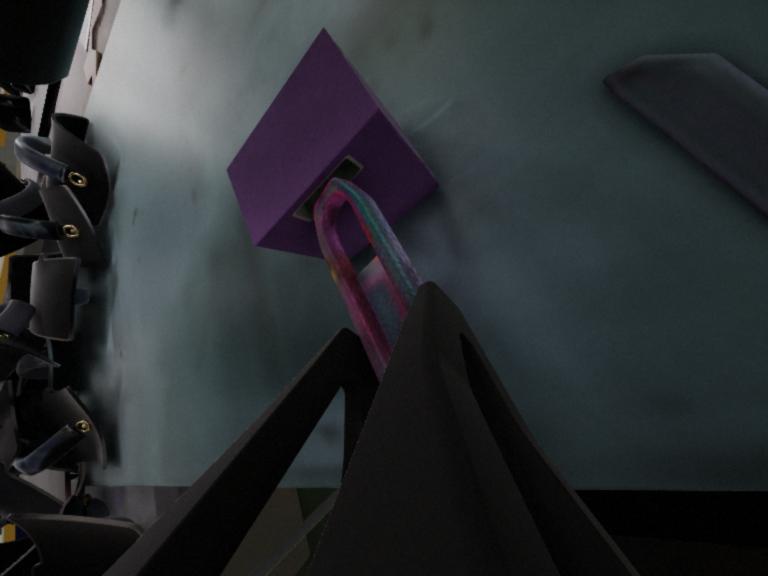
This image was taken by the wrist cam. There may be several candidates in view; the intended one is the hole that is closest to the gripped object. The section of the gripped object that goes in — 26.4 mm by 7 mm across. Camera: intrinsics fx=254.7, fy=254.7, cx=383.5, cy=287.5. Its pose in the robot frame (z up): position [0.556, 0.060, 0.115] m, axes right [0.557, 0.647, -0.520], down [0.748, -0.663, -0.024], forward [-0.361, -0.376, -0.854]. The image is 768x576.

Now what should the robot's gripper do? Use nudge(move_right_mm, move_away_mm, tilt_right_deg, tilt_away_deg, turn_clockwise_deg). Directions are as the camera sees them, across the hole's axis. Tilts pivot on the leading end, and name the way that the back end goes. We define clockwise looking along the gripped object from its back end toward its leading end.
nudge(-0.4, -0.3, 0, 0, 14)

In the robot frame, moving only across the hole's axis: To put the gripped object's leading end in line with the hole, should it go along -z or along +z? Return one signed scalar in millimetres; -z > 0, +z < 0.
-0.4

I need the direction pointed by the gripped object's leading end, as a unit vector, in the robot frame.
[-0.99, 0.16, -0.01]

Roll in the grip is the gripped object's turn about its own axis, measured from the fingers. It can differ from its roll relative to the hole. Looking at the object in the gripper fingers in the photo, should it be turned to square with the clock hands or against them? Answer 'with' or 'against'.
with

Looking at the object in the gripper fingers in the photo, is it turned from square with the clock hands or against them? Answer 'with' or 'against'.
against

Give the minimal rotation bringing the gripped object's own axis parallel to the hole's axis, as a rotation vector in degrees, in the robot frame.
[0, 0, 0]

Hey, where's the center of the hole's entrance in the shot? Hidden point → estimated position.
(327, 191)

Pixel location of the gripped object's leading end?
(329, 194)

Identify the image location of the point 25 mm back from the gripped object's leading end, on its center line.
(358, 250)

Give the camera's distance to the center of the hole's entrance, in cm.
9.9 cm

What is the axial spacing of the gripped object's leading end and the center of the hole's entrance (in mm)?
1.2

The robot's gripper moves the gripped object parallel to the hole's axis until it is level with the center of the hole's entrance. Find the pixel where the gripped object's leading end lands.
(328, 191)
